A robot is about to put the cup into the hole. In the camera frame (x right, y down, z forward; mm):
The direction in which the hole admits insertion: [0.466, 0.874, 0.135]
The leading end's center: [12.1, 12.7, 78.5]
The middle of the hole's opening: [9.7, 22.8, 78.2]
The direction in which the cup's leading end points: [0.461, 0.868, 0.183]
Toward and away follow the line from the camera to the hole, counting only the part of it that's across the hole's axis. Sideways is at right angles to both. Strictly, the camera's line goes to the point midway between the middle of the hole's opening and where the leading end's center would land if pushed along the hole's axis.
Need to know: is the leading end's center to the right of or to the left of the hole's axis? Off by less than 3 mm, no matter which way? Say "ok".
right

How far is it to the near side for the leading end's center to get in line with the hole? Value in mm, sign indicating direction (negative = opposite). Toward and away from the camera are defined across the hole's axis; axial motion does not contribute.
1.5

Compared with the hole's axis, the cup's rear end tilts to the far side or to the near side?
near side
